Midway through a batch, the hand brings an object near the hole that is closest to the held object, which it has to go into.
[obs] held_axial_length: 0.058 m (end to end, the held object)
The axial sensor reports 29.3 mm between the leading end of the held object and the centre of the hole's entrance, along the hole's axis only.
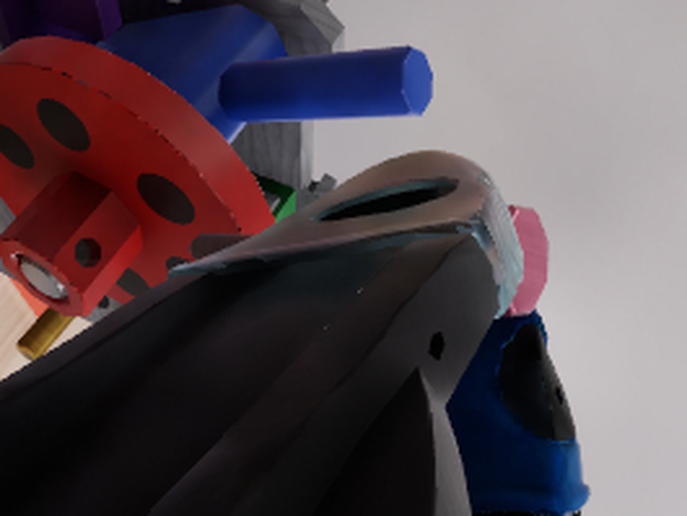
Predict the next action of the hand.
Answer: Tilt the object's tail end 5° toward the top of the picture, pivoting on its leading end. Move the object 1 mm toward the top of the picture and 3 mm nearer to the camera. Then push it straight in.
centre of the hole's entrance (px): [87, 252]
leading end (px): [196, 248]
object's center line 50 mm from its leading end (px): [467, 259]
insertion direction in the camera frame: [-0.63, 0.18, 0.75]
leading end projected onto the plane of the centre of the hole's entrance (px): [102, 256]
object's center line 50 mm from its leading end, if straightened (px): [465, 218]
